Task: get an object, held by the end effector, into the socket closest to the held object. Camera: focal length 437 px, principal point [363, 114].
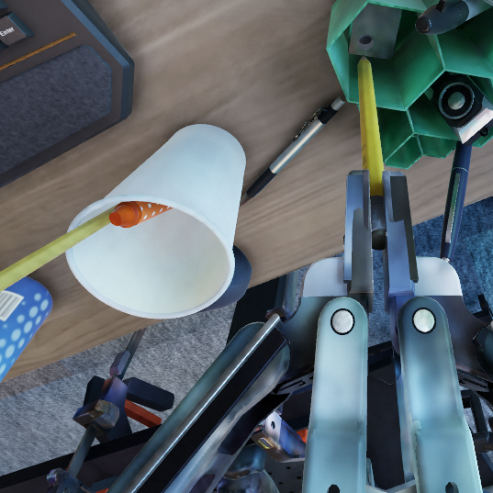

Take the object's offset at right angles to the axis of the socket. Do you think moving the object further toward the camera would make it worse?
No
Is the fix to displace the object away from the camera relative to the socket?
No
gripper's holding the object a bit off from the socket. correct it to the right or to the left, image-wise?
to the right
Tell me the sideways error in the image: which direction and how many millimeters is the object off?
Left, 2.0 mm
